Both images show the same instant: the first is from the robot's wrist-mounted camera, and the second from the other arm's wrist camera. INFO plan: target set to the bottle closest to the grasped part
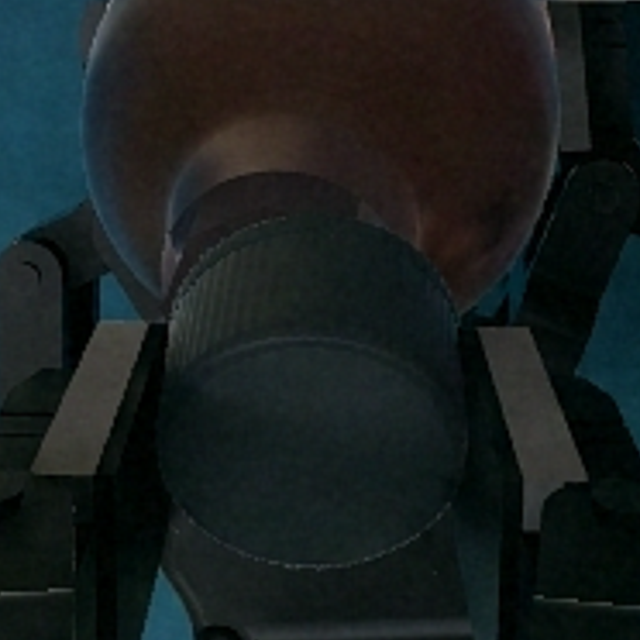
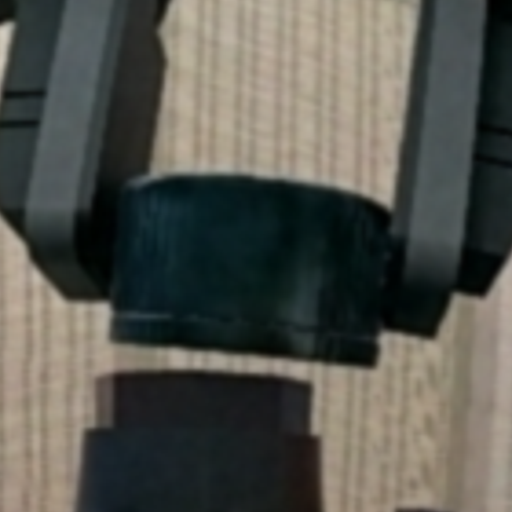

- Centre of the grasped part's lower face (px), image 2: (242, 352)
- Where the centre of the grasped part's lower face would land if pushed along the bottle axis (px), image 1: (317, 318)
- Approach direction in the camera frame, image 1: [0.08, -0.35, 0.93]
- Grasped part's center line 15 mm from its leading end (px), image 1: (311, 430)
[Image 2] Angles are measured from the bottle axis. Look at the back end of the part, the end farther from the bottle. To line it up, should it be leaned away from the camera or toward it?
Away
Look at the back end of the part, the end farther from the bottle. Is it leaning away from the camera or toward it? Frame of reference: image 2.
Toward it
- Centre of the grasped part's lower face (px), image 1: (315, 333)
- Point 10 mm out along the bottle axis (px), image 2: (207, 293)
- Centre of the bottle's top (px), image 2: (204, 377)
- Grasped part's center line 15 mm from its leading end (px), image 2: (255, 225)
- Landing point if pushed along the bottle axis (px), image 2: (241, 378)
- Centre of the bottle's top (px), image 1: (277, 310)
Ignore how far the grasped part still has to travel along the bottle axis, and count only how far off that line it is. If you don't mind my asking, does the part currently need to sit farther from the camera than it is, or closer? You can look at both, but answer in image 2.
farther
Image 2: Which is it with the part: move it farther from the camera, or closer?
Move it farther from the camera, 1 mm.
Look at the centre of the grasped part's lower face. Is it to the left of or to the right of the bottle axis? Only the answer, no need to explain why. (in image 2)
Right
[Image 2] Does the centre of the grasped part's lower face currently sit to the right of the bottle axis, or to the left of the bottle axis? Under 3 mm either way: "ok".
Right
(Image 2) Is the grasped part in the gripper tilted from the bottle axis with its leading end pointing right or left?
Left
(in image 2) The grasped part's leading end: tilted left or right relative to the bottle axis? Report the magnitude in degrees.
Left, 3 deg
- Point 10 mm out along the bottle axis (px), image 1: (266, 361)
